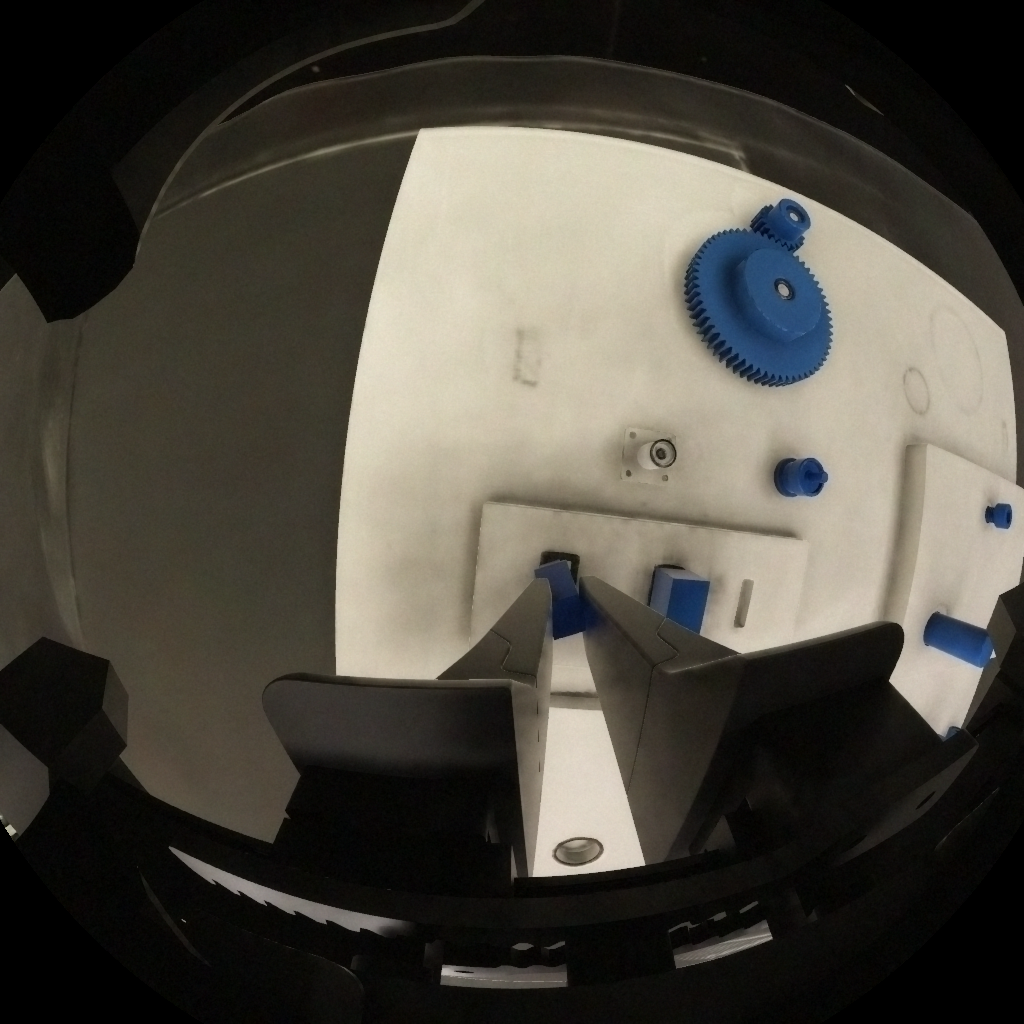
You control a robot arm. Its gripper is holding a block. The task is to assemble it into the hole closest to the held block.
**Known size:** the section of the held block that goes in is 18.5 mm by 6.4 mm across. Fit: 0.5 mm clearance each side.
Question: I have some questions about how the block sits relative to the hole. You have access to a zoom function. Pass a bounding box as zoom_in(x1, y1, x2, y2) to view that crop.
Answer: zoom_in(490, 540, 620, 670)
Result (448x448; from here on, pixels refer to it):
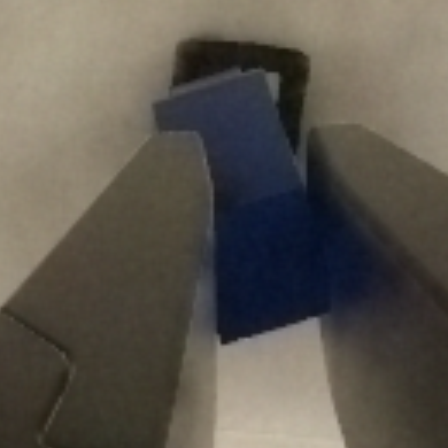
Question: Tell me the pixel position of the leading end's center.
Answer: [234, 174]
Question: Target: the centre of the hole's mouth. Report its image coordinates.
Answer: [226, 174]
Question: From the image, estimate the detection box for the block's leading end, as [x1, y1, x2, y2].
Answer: [169, 66, 296, 278]
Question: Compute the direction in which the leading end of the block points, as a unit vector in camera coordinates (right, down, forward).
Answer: [0.03, -0.06, 1.00]
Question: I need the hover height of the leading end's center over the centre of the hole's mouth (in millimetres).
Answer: 0.3 mm
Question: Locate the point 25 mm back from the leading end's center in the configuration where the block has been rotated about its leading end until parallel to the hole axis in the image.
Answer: [259, 262]
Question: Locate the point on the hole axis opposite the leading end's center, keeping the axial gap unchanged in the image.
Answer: [226, 175]
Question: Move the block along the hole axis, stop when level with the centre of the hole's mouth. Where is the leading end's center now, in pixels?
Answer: [233, 173]
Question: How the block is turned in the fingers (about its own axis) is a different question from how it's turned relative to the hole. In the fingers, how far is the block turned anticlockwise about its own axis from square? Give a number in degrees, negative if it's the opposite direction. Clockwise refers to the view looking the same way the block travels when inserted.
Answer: 14
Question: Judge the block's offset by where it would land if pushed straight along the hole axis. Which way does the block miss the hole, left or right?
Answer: right
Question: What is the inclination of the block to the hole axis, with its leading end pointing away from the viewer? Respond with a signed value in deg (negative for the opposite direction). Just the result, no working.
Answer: 0
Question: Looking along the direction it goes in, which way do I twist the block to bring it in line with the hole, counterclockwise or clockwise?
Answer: Twist it 24° clockwise.
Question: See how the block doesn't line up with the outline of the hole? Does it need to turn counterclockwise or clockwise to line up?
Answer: clockwise
